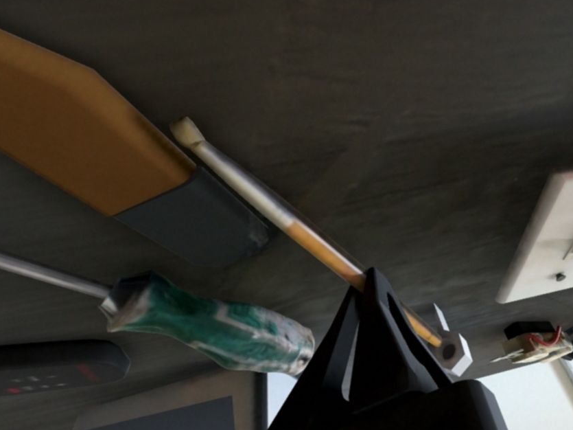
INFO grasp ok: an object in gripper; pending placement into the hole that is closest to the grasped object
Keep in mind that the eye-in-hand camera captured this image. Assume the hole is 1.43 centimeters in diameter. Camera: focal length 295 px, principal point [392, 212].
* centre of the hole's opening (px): [445, 348]
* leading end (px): [438, 342]
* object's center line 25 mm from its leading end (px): [423, 330]
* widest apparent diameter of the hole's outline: 22 px
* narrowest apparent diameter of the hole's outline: 19 px
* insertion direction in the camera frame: [0.42, 0.58, 0.70]
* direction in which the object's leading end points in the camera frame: [0.50, 0.60, 0.62]
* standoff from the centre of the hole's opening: 0.0019 m
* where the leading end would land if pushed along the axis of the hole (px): [439, 342]
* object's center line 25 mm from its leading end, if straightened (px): [427, 332]
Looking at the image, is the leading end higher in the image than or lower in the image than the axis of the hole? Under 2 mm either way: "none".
higher
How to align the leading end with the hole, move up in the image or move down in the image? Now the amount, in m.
0.0043 m down
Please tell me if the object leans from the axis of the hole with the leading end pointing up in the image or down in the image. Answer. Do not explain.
down
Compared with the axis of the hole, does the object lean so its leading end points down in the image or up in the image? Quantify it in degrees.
4° down
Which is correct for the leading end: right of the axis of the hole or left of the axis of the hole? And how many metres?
0.0040 m left
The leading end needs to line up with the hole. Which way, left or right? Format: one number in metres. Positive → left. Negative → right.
-0.0040
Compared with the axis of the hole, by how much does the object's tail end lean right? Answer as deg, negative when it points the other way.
-5
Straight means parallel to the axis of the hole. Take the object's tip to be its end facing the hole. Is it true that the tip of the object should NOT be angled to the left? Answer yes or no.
no
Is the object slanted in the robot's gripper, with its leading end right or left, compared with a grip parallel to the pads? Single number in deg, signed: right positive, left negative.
1
